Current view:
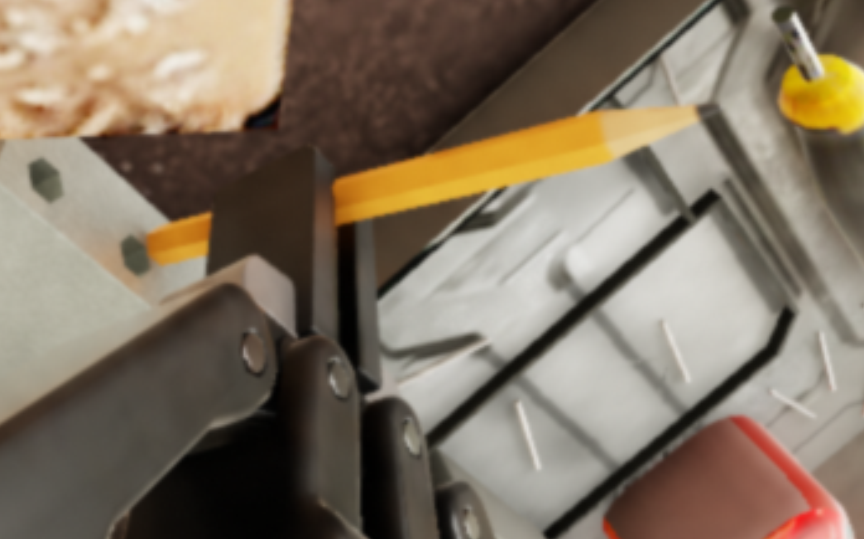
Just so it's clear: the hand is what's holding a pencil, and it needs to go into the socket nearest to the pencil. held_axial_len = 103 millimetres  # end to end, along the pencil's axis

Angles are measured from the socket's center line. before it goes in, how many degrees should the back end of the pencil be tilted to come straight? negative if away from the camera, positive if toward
-11°
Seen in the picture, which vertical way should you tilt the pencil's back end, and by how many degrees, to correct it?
Up, 9°
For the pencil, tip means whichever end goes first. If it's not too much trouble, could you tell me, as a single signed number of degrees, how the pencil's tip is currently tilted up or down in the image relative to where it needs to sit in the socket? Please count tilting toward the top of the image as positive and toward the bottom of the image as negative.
+9°
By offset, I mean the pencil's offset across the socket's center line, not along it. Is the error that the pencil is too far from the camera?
Yes
